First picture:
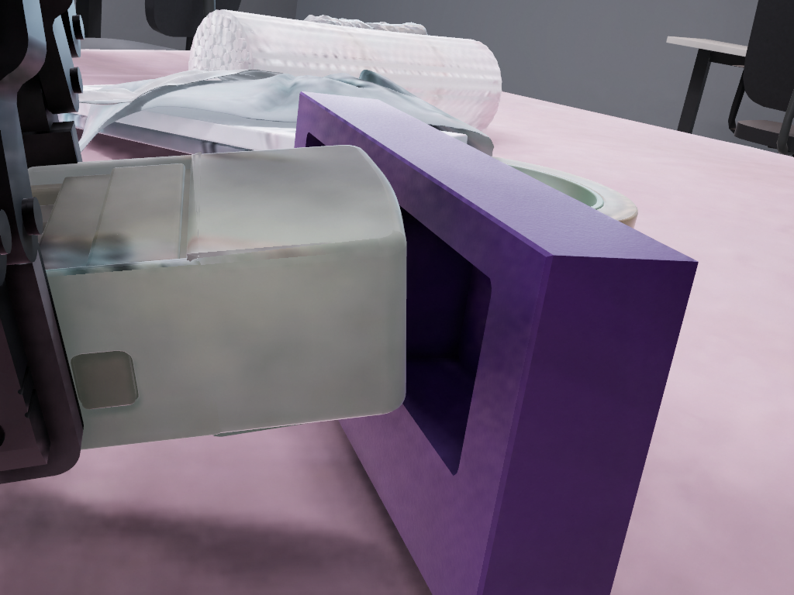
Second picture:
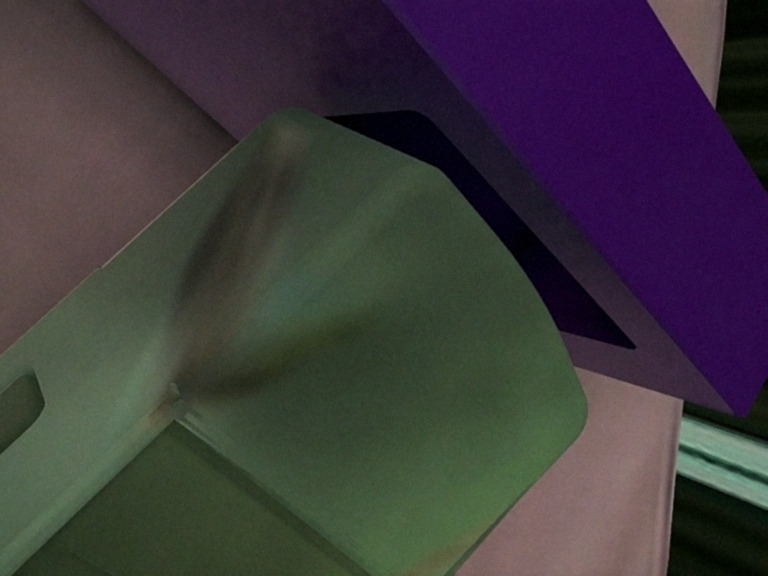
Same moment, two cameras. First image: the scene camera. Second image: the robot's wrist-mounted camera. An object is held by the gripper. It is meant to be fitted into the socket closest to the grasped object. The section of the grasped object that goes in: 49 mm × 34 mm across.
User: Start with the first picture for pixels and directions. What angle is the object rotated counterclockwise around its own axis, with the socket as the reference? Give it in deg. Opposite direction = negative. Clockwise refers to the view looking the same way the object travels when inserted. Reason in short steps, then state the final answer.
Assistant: Across its leading end, its midline runs from (394, 184) to (395, 341)
Matched to the socket, that would run from (392, 180) to (397, 347)
So it's rolled about 8° clockwise
Answer: -8
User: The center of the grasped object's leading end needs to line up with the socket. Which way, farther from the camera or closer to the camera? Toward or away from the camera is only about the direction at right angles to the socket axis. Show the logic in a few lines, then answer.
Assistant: The first picture: leading end at (394, 267), socket at (421, 325)
The second picture: leading end at (459, 246), socket at (458, 234)
Let g be the gap along the axis, d the offset away from the first picture's camera, and s the offset downward in the first picture
s ≈ -11.1 mm
In the first picture it looks 5.2 mm out along the axis: 0.93 g + 0.37 d + 0.01 s = 5.2
In the second picture it looks 1.0 mm across the axis (right is positive): -0.97 d - 0.25 s = 1.0
Solving: g = 5.0 mm, d = 1.8 mm
Answer: Closer
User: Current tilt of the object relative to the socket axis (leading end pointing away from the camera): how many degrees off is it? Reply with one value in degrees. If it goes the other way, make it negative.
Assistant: -11
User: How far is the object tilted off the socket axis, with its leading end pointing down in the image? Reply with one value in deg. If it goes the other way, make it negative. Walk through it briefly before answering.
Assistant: Leading end at (394, 267)
50 mm back along its center line: (124, 290)
If it were straight, that would be at (120, 256)
The difference has a component of 32.7 px down in the image
At about 5.67 px/mm, that's 32.7 / 5.67 = 5.8 mm
Its tail end leans asin(5.8 / 50) = 7° that way, so its leading end points up in the image
Answer: -7
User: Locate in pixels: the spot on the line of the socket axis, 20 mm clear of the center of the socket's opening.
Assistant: (319, 324)
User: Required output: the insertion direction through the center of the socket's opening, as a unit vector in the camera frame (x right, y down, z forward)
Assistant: [0.94, 0.02, 0.35]
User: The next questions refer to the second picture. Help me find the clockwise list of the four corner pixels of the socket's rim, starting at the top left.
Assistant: (280, 119), (421, 108), (642, 352), (480, 309)
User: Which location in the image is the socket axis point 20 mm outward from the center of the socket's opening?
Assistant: (383, 347)
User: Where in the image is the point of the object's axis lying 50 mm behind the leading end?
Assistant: (174, 526)
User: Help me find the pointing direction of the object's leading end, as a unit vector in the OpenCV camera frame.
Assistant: [0.71, -0.69, 0.13]
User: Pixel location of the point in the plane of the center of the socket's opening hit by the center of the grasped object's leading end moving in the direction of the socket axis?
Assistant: (479, 216)
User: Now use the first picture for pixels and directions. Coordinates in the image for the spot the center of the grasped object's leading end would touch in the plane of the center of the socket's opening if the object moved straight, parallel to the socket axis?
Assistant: (419, 267)
